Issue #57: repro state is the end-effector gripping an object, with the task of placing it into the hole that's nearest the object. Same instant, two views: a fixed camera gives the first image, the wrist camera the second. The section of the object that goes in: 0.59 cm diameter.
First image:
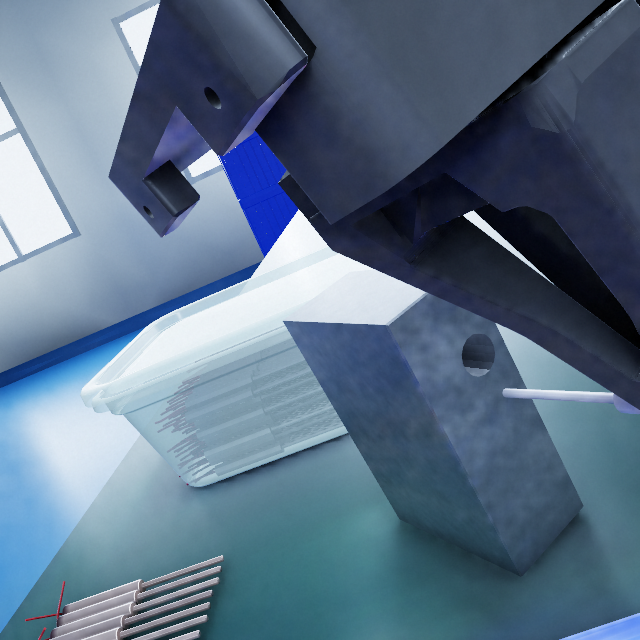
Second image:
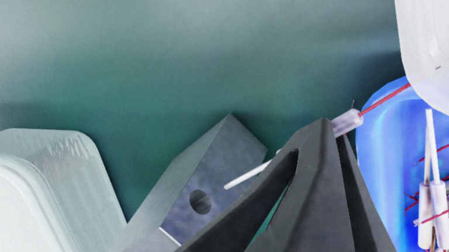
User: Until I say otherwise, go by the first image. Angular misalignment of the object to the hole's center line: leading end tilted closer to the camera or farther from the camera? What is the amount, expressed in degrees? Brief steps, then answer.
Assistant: If it were straight, the object would be seen about 45° from end-on
It's seen about 41° from end-on
Its rear end leans 45 - 41 = 4° closer to the camera, so its leading end points farther from the camera
Answer: farther, 4°

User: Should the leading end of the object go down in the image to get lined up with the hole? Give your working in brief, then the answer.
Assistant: Leading end at x=504, y=392, hole at x=478, y=354
Gap along the axis ≈ 8.5 mm
Pushed straight in, it lands at x=482, y=389
Its miss has a component of 33.9 px down in the image
Scale that way ≈ 3.69 px/mm
Offset = 33.9 / 3.69 = 9.2 mm
Answer: no

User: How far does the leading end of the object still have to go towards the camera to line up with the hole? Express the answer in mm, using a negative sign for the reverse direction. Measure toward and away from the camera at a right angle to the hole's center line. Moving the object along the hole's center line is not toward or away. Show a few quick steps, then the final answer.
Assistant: The first image: leading end at x=504, y=392, hole at x=478, y=354
The second image: leading end at x=225, y=187, hole at x=200, y=201
Let g be the gap along the axis, d the offset away from the first image's camera, and s the offset downward in the first image
s ≈ 9.2 mm
In the first image it looks 7.4 mm out along the axis: 0.67 g + 0.74 d - 0.03 s = 7.4
In the second image it looks 0.5 mm across the axis (down is positive): -0.95 d + 0.32 s = 0.5
Solving: g = 8.6 mm, d = 2.6 mm
Answer: +2.6
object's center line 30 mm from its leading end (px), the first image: x=597, y=398
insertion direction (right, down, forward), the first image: [-0.48, -0.02, 0.88]
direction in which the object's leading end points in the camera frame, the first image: [-0.43, 0.06, 0.90]
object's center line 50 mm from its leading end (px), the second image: x=307, y=142
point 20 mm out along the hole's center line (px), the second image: x=228, y=184
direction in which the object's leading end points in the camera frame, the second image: [-0.59, 0.43, 0.69]
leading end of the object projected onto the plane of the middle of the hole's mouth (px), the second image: x=214, y=194

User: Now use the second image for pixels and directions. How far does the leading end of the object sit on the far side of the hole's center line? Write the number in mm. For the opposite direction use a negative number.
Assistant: +9.5
